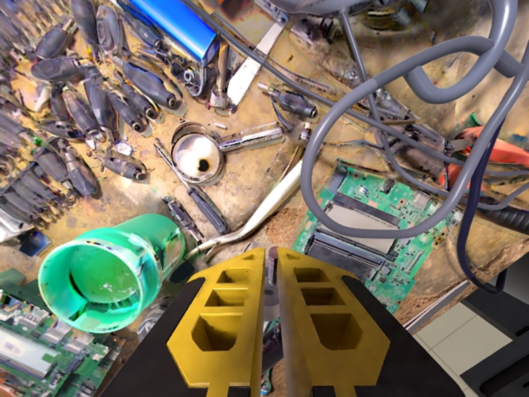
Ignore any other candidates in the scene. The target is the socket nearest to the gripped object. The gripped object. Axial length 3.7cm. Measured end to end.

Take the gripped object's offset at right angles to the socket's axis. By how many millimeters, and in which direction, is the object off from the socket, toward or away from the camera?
2.5 mm toward the camera

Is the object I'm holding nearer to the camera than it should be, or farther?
It's nearer than it should be.

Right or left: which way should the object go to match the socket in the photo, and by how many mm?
Left, 3.4 mm

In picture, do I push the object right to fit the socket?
No

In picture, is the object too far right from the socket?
Yes
